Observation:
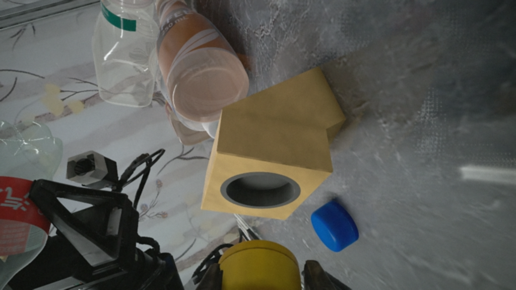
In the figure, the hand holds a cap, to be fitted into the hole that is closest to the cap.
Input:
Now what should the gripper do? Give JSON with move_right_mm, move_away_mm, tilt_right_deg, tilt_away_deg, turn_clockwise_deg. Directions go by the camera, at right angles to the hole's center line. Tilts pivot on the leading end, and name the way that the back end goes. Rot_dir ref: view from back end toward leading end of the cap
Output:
{"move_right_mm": 0.4, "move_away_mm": 9.7, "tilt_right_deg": -1, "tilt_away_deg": 28, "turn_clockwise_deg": 0}
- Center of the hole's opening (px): (260, 192)
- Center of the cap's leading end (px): (258, 269)
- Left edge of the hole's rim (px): (226, 191)
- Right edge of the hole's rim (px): (294, 193)
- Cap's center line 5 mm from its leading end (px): (258, 281)
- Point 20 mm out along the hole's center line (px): (259, 233)
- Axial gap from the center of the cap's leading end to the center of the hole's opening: 37 mm
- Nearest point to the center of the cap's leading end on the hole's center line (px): (259, 274)
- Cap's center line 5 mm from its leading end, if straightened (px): (257, 284)
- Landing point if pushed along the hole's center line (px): (259, 182)
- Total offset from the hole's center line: 10 mm
